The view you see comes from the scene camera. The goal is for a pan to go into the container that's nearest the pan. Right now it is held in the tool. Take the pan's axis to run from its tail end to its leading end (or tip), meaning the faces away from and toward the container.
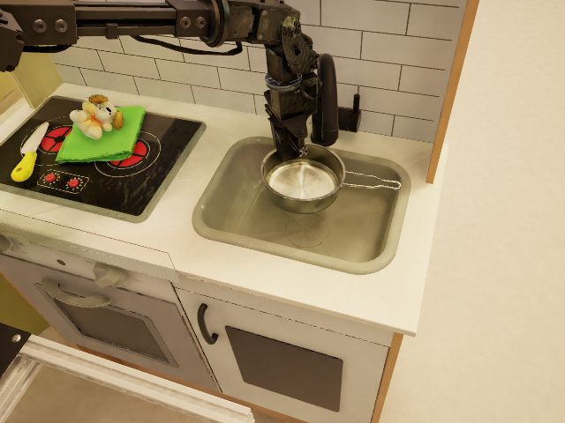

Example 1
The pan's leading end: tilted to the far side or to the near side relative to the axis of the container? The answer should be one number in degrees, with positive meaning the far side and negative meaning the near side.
-1.5

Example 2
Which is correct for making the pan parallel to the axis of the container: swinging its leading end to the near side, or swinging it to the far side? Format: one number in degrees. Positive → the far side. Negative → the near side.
1.5

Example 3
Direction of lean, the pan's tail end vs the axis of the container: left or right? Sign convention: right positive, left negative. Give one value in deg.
4.2

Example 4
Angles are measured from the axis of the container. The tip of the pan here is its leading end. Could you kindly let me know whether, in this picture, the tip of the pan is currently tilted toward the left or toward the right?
The tip is tilted toward the left.
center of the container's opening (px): [302, 193]
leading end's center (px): [302, 187]
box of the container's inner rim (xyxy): [191, 136, 407, 269]
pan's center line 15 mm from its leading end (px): [302, 178]
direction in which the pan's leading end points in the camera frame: [-0.01, 0.67, 0.74]
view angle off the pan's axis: 44.8°
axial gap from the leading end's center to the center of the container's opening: 8.8 mm
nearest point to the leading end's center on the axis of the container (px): [302, 189]
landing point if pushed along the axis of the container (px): [302, 192]
